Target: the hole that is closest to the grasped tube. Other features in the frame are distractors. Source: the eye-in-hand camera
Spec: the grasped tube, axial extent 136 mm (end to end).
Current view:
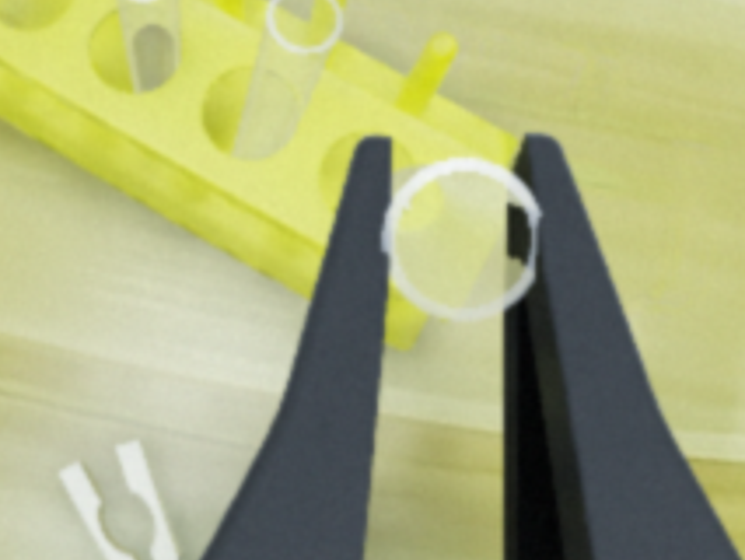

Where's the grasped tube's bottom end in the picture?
[409, 199]
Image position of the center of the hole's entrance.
[369, 179]
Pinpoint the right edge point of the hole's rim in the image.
[418, 180]
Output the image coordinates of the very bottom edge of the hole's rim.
[369, 228]
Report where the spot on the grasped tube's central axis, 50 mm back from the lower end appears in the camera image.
[420, 207]
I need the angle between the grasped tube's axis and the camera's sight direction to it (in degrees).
3 degrees
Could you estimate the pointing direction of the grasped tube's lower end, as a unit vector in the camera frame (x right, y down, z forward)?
[0.04, 0.07, 1.00]
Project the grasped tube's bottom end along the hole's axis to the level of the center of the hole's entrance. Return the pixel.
[403, 206]
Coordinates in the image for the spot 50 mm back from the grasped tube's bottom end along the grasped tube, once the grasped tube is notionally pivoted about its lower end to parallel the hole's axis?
[455, 142]
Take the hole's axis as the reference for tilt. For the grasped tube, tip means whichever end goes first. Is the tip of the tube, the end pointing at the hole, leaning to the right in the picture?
Yes
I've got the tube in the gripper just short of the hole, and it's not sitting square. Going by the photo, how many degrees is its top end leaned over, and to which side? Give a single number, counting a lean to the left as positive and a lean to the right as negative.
7°
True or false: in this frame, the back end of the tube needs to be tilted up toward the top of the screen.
True
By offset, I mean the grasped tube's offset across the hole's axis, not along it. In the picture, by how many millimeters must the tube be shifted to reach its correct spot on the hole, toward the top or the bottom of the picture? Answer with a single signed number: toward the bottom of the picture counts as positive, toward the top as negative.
-6.4 mm
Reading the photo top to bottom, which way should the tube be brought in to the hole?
Toward the top
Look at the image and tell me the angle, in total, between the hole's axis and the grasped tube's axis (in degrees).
15 degrees
